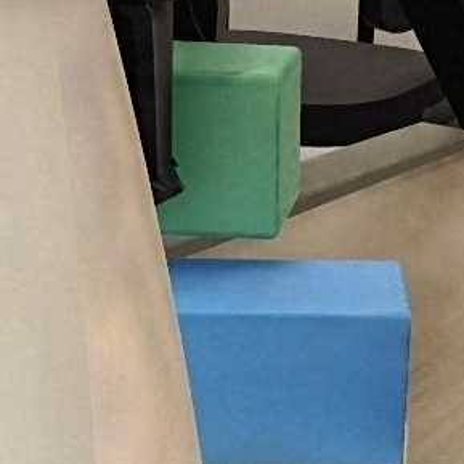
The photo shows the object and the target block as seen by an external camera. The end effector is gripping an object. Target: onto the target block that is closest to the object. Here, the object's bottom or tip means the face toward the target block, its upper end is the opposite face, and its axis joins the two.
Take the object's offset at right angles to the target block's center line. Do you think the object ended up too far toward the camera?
No
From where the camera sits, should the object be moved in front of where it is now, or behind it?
in front
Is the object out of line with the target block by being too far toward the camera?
No
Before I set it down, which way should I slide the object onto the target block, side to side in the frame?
Right
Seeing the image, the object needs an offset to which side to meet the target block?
The right
